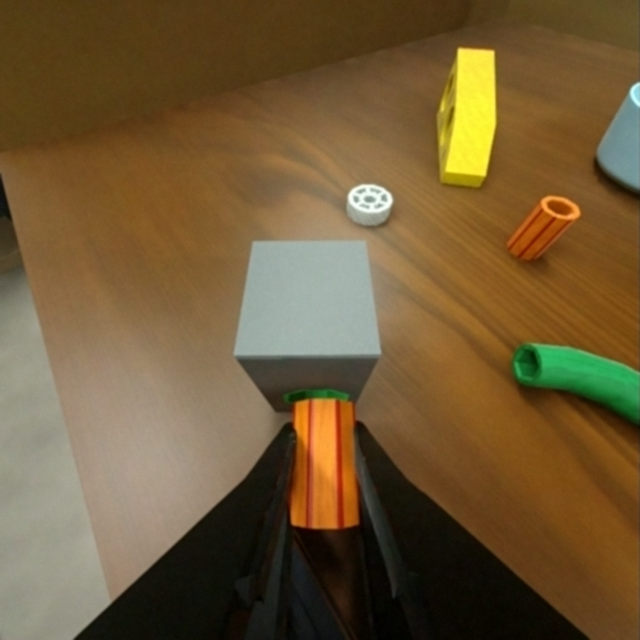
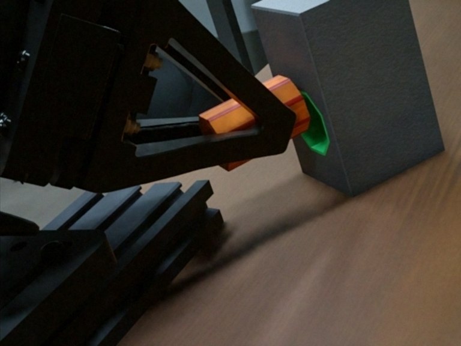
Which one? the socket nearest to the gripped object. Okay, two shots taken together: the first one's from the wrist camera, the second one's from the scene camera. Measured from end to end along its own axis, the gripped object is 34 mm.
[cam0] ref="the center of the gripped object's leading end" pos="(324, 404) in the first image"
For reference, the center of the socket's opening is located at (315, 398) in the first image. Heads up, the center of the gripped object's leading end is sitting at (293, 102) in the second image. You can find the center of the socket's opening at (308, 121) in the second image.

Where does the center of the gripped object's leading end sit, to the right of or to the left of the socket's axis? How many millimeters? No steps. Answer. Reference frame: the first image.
3 mm right

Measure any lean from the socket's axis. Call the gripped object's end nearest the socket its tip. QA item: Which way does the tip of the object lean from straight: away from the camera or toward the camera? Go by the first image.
The tip leans 2° toward the camera.

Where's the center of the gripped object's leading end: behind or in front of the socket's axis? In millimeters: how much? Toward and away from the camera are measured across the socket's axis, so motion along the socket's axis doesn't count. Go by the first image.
11 mm in front

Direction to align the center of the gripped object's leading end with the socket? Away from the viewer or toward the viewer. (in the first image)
Away
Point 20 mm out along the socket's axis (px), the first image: (315, 453)
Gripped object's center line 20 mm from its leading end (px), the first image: (324, 467)
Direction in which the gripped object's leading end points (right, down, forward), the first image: [0.00, -0.88, 0.47]
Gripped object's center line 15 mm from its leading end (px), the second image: (258, 120)
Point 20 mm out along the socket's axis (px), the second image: (262, 143)
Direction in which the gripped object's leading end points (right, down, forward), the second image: [0.86, -0.45, 0.25]
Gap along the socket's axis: 5 mm
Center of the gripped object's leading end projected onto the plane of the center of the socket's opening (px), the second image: (304, 97)
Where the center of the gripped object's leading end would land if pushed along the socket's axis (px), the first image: (323, 391)
